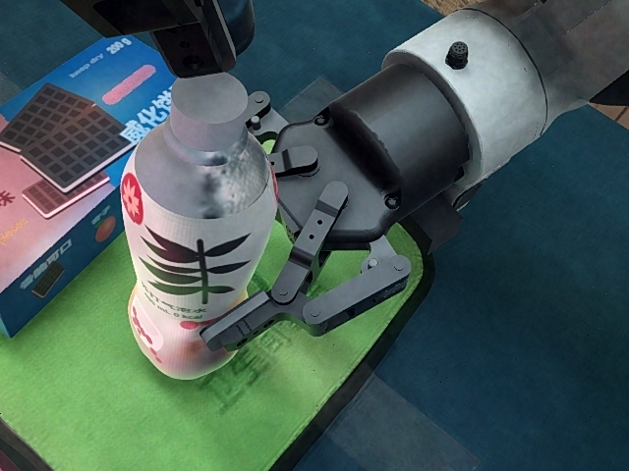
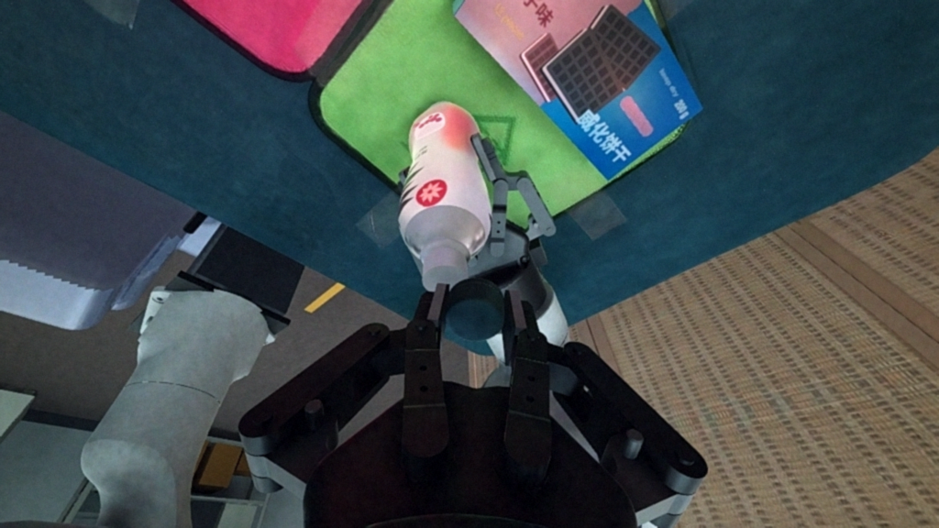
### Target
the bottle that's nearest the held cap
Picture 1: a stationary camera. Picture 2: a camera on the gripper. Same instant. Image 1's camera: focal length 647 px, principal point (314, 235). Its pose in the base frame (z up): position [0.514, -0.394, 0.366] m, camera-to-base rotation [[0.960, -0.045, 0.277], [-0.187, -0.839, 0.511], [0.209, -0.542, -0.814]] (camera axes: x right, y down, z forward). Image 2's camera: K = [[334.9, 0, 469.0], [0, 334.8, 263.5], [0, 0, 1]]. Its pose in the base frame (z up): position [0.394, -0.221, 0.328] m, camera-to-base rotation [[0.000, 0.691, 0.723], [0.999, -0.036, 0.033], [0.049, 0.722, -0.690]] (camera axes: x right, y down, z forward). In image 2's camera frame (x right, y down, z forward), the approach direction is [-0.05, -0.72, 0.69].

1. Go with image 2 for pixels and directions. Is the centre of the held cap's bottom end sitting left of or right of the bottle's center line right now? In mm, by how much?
Right, 17.2 mm
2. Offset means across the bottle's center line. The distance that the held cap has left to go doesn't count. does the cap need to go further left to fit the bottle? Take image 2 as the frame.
yes
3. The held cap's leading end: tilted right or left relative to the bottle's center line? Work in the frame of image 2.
Right
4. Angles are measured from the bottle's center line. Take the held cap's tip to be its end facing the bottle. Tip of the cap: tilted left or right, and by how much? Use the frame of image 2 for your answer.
Right by 5°
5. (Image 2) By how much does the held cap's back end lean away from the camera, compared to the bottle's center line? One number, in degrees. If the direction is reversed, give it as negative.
-14
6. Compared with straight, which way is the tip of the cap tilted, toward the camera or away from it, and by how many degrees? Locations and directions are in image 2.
Away from the camera, 14°
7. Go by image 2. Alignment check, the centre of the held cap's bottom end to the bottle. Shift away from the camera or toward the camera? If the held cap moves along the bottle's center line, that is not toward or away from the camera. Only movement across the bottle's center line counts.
Toward
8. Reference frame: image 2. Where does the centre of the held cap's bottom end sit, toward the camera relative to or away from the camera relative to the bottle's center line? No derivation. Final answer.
Away
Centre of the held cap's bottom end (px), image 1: (210, 30)
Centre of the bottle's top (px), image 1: (209, 94)
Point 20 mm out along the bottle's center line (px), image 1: (214, 51)
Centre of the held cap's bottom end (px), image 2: (475, 300)
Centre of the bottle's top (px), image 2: (445, 281)
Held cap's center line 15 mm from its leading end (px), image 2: (474, 318)
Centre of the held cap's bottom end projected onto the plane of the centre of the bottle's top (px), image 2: (474, 281)
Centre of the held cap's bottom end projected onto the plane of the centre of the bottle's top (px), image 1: (207, 60)
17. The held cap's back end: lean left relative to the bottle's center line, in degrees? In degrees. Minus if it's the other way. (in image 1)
13
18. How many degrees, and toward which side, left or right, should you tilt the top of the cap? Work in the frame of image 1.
13 degrees, right
